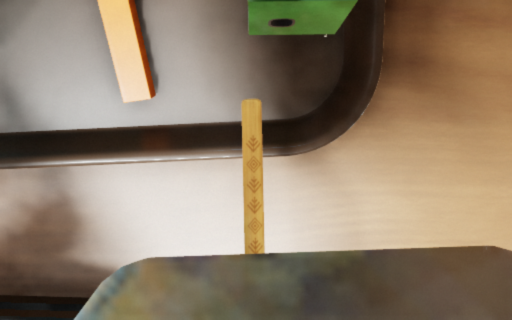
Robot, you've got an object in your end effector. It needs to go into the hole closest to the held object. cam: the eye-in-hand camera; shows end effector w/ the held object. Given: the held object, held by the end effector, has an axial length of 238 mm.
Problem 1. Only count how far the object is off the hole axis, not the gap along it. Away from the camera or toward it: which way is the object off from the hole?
toward
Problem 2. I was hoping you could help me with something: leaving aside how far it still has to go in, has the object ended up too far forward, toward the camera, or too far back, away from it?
forward
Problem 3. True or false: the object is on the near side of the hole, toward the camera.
True
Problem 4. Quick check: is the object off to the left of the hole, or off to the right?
It's off to the left.
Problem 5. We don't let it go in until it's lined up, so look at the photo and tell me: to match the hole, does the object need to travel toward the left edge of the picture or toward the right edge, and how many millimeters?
Toward the right edge, 10.9 mm
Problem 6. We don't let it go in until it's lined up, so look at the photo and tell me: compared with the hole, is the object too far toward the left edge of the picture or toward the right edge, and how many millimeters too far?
Toward the left edge, 10.9 mm
